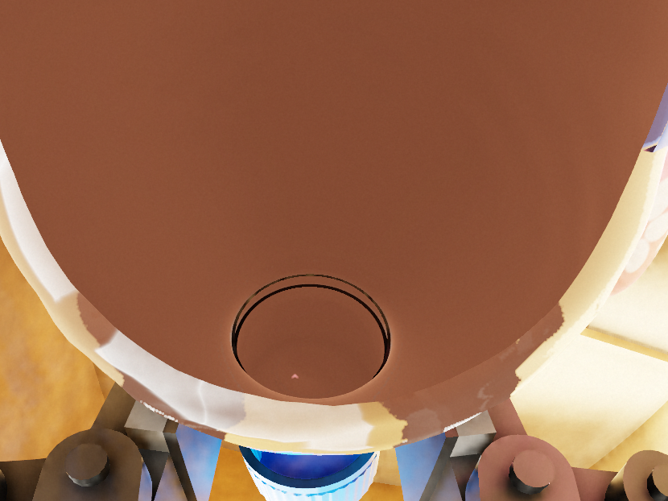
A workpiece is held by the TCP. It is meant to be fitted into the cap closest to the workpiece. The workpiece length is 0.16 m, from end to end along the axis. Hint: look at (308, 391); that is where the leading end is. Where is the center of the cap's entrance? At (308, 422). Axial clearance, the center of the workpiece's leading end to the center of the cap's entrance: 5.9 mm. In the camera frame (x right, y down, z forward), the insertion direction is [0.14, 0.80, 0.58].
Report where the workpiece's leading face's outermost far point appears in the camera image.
(301, 338)
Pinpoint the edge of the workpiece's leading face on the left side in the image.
(244, 397)
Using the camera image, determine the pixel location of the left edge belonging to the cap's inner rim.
(245, 430)
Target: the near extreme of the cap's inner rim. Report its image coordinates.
(316, 478)
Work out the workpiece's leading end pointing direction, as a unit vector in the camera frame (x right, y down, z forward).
[0.04, 0.67, 0.74]
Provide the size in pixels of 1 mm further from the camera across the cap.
4.1
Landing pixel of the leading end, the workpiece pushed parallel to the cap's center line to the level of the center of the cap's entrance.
(310, 408)
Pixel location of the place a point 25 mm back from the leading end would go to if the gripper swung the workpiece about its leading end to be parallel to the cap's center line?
(294, 293)
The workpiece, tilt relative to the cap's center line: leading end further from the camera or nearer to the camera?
Further
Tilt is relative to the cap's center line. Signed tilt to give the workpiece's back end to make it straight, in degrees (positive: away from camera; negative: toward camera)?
+12°
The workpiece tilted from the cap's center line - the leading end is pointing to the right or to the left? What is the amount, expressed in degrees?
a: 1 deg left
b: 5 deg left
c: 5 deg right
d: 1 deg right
b
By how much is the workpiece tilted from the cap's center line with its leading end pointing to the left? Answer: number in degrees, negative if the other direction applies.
5
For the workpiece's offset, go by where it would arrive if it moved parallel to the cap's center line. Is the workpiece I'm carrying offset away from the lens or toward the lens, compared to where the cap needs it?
It's offset away from the lens.
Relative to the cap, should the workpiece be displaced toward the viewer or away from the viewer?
Toward the viewer
